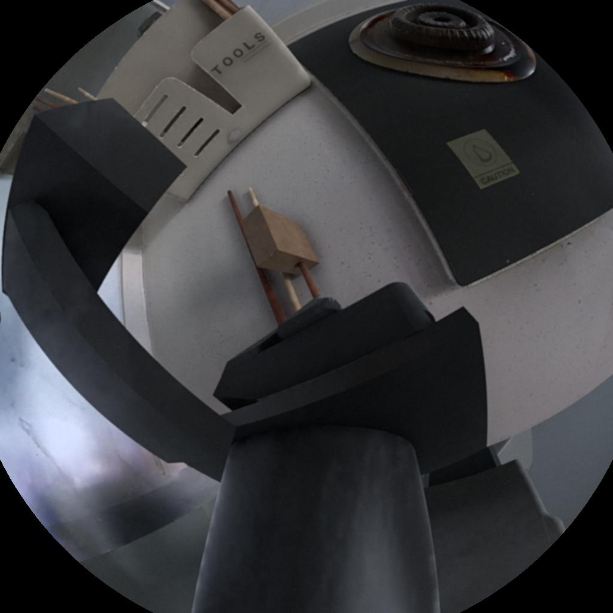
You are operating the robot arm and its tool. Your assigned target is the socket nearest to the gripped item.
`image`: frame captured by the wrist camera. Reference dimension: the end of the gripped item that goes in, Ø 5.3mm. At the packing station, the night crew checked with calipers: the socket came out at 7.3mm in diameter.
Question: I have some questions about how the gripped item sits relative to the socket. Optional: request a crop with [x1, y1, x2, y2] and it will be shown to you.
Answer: [250, 210, 350, 310]
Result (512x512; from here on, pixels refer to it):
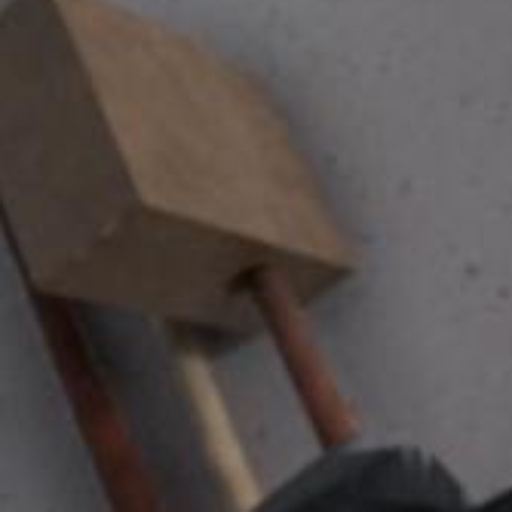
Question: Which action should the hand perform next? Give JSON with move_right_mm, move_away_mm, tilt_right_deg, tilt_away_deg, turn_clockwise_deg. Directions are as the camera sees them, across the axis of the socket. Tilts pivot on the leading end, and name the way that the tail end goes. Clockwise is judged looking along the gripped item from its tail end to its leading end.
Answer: {"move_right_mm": -1.8, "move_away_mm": 1.7, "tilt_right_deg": 0, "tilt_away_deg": -1, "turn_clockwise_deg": 0}
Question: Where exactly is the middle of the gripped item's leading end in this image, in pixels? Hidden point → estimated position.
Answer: (261, 274)
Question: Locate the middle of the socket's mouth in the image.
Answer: (248, 280)
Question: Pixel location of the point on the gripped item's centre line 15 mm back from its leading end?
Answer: (307, 371)
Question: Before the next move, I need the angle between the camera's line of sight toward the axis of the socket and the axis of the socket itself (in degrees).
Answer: 65.6
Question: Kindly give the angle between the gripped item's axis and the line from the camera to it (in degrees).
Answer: 66.2
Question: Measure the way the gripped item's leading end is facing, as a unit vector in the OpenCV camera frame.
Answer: [-0.40, -0.89, 0.24]
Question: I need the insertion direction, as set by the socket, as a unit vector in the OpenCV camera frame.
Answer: [-0.39, -0.89, 0.25]
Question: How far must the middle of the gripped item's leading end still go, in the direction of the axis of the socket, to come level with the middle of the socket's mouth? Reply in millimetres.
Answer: 0.8 mm
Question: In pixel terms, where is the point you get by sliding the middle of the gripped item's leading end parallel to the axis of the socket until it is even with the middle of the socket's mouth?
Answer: (259, 269)
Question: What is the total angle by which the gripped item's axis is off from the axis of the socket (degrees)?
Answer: 0.7
